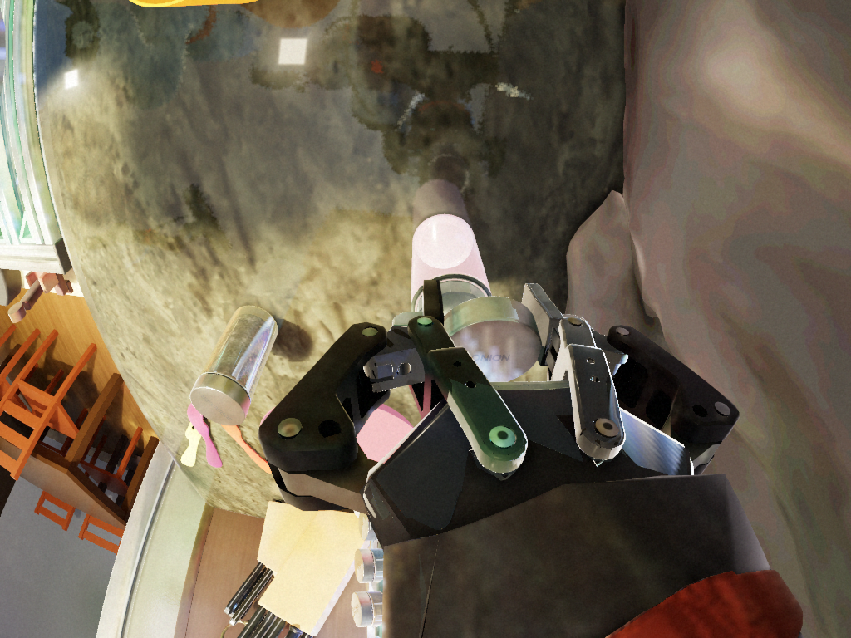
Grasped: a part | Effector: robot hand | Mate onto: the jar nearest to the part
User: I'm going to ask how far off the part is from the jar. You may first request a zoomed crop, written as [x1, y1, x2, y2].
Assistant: [350, 160, 590, 400]
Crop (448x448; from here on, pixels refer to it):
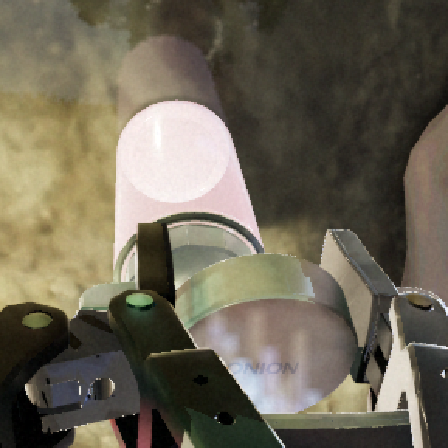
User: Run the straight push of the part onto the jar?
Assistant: Not yet. Tilt the part's tail end 6° towards the camera, pivoting on its leading end. Move the part 13.5 mm left and 10.0 mm away from the camera. Then push it straight on.
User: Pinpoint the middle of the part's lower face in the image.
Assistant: [253, 323]
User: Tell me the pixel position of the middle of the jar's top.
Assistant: [194, 302]
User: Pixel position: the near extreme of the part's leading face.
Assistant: [244, 254]
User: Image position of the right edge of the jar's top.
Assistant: [264, 290]
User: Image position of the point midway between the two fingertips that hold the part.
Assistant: [239, 261]
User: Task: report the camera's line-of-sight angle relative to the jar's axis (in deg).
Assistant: 40°
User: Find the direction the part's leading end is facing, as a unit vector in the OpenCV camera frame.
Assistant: [-0.02, -0.71, 0.70]
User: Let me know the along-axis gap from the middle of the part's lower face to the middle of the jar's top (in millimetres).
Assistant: 23.2 mm
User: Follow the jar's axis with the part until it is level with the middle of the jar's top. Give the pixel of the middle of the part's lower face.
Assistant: [240, 263]
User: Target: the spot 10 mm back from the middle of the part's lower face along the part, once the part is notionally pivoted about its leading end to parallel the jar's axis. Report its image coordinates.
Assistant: [260, 353]
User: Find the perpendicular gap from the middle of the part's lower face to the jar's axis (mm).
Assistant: 16.8 mm
